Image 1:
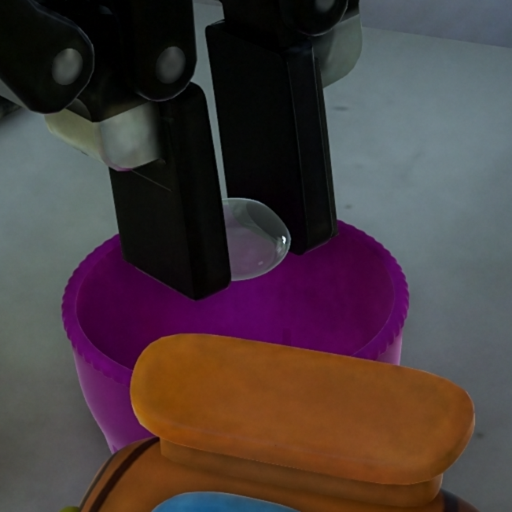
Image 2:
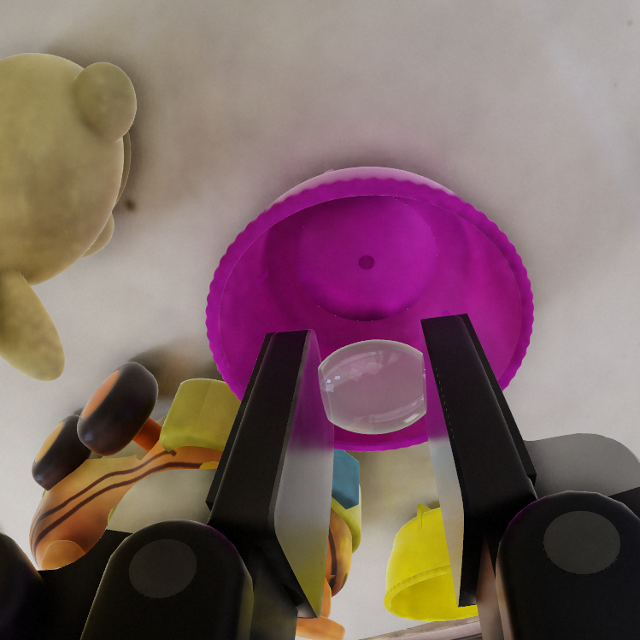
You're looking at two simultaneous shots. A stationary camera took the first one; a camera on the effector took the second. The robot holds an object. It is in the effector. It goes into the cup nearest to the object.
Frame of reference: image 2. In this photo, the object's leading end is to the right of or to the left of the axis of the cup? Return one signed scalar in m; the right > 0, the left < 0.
0.0000
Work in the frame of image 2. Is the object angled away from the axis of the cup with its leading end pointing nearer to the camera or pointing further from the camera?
Nearer
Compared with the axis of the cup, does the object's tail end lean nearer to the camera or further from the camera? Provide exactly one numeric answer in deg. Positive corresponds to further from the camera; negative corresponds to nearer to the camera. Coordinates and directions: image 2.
+5
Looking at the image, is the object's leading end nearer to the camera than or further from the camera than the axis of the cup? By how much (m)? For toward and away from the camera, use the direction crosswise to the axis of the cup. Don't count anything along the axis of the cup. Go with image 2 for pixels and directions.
0.0003 m further
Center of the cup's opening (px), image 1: (234, 291)
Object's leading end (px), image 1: (233, 252)
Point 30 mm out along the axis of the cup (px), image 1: (225, 139)
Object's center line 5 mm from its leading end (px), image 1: (232, 228)
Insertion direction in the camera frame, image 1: [0.07, 0.87, 0.49]
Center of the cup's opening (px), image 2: (372, 345)
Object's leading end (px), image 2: (374, 377)
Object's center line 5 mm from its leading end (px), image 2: (375, 400)
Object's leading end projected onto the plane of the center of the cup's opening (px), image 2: (372, 346)
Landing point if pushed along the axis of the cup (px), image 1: (235, 292)
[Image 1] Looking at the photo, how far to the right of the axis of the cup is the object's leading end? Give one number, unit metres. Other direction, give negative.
+0.0002
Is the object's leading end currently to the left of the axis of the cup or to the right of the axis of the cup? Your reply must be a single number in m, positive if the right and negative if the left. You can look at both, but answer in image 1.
+0.0002
